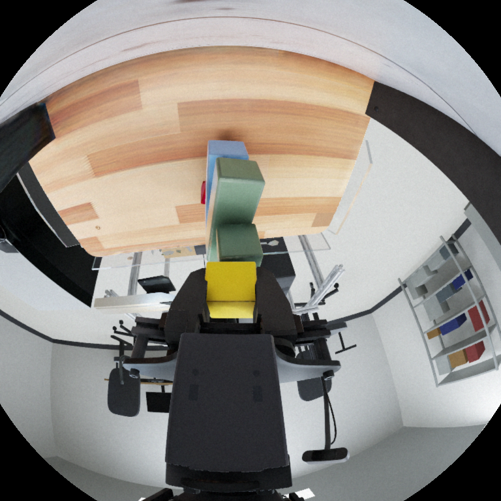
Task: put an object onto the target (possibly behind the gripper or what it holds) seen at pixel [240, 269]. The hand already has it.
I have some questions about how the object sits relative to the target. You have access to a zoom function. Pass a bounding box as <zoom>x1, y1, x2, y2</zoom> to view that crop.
<zoom>170, 220, 300, 350</zoom>
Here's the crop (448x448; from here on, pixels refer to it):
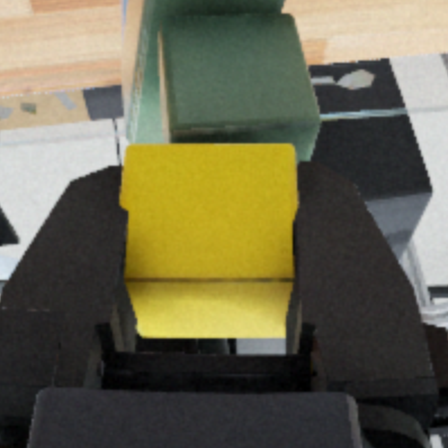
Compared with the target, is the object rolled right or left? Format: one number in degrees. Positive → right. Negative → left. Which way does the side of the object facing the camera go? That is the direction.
-5
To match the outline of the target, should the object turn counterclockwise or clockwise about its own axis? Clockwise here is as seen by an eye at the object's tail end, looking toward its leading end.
Clockwise
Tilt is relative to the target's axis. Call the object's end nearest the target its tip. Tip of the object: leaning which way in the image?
Right
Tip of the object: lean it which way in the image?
Left
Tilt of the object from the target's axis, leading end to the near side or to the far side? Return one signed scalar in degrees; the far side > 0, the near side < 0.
1
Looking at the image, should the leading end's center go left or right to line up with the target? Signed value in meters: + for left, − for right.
-0.0060
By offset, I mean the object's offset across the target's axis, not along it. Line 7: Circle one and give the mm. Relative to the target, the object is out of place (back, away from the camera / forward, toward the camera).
Forward, toward the camera, 3.7 mm
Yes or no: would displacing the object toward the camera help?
No
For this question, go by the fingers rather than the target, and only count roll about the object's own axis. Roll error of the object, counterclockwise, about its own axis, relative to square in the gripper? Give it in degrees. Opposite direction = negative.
2
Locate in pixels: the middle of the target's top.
(242, 169)
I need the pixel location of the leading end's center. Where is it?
(213, 184)
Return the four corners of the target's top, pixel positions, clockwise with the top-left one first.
(169, 131), (324, 121), (300, 200), (170, 211)
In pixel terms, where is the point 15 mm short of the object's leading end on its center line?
(211, 255)
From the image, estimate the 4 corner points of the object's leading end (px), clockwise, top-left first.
(124, 141), (296, 140), (288, 219), (145, 220)
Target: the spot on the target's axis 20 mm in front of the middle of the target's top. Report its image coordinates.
(257, 260)
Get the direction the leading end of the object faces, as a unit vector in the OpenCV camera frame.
[-0.03, -0.79, 0.61]
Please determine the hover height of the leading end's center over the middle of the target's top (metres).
0.0045
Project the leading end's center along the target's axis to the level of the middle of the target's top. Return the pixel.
(210, 164)
